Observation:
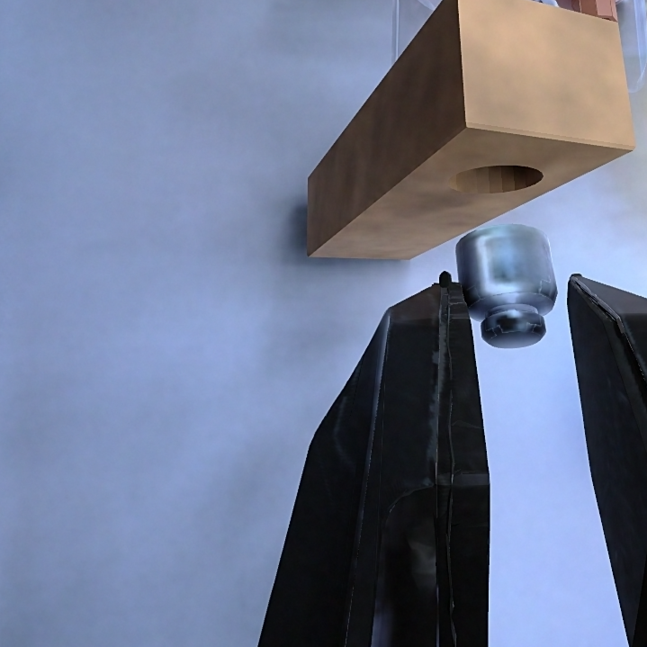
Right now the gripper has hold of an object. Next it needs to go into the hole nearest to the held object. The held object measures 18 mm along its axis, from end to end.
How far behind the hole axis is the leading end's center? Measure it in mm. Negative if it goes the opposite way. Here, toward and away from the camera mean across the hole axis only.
2.3

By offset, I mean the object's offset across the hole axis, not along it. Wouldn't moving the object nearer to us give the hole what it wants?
Yes

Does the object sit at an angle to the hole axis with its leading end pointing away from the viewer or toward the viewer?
Away

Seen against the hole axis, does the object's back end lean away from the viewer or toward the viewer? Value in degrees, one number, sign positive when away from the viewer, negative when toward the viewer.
-17

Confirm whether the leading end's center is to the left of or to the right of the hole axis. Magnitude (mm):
Right, 0.3 mm

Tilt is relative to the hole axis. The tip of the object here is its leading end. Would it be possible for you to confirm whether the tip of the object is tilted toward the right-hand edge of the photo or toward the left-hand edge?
It is tilted toward the left-hand edge.

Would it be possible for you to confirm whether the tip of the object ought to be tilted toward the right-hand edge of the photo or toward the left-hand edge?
It ought to be tilted toward the right-hand edge.

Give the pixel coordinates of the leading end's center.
[501, 245]

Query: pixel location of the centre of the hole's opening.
[495, 180]

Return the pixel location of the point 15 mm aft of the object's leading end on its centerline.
[511, 322]

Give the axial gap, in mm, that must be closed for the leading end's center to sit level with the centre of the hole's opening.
12.1 mm

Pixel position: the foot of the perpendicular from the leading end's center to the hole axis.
[499, 243]

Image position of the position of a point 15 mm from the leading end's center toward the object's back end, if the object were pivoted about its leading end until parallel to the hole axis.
[508, 327]

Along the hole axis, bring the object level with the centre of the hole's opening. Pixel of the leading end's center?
[497, 183]
